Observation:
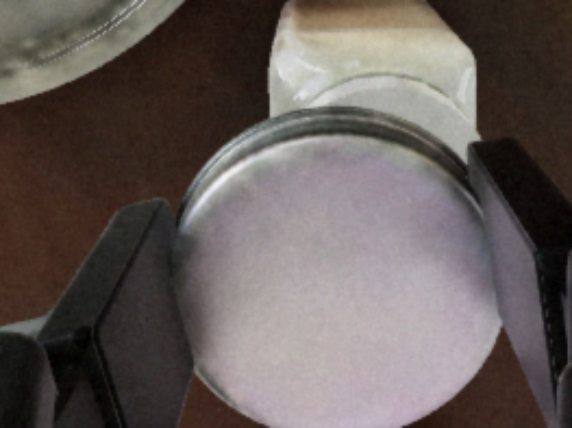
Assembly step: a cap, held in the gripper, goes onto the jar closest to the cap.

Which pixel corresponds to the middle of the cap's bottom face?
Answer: (334, 258)
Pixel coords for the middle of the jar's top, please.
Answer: (384, 193)
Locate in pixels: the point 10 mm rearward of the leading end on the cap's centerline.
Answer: (335, 295)
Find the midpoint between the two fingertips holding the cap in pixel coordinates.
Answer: (328, 230)
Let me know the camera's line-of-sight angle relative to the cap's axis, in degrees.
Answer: 27 degrees
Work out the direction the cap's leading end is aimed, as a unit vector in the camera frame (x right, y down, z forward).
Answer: [0.02, -0.26, 0.96]
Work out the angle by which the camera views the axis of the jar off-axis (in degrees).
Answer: 22 degrees
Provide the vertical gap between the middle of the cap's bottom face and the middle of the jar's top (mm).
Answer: 32.8 mm
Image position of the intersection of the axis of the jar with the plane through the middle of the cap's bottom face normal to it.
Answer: (405, 280)
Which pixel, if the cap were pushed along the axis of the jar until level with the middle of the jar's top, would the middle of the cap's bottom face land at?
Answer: (328, 176)
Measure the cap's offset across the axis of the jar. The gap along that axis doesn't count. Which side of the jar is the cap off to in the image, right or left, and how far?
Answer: Left, 9.2 mm
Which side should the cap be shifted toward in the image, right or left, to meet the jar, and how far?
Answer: Right, 9.2 mm
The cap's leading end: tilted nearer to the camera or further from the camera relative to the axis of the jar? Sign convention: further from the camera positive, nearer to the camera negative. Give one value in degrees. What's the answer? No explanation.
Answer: -1
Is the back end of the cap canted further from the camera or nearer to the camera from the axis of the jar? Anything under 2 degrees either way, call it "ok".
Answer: ok
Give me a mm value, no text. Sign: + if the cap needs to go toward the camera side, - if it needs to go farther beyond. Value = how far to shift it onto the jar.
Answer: -4.8
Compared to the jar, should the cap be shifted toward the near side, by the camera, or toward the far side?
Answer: Toward the far side, 4.8 mm.
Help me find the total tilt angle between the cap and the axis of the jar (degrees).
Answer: 2 degrees
